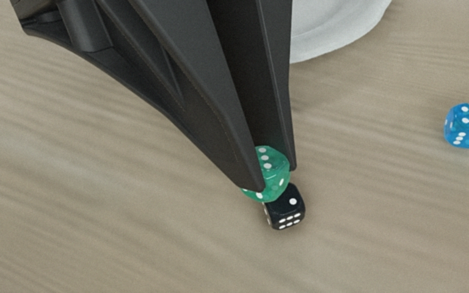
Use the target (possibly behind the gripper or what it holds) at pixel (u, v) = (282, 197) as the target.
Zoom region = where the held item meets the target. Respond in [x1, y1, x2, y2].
[200, 120, 330, 250]
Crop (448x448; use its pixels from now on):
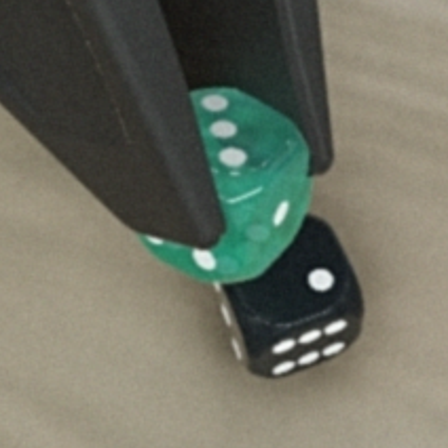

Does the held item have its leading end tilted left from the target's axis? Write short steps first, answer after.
Leading end at (216, 236)
10 mm back along its center line: (221, 161)
If it were straight, that would be at (213, 188)
The difference has a component of 8.4 px right
At about 10.42 px/mm, that's 8.4 / 10.42 = 0.8 mm
Its rear end leans asin(0.8 / 10) = 5° that way, so its leading end points left
Answer: yes

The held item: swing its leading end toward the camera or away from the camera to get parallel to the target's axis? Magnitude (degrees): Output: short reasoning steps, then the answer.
If it were straight, the held item would be seen about 28° from end-on
It's seen about 47° from end-on
Its rear end leans 47 - 28 = 19° away from the camera, so its leading end points toward the camera
Answer: away, 19°

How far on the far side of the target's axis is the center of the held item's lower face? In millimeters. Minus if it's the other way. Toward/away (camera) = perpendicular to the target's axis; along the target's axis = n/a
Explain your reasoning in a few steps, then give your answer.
Leading end at (216, 236), target at (284, 266)
Gap along the axis ≈ 11.0 mm
Pushed straight on, it lands at (220, 284)
Its miss has a component of 17.1 px toward the camera
Scale that way ≈ 8.37 px/mm
Offset = 17.1 / 8.37 = 2.0 mm
Answer: -2.0

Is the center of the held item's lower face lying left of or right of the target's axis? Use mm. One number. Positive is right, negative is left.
-6.9

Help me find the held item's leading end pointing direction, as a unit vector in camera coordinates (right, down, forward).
[0.00, 0.80, 0.60]

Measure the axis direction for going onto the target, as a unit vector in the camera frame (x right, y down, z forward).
[0.09, 0.55, 0.83]

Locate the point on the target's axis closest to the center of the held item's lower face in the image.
(285, 217)
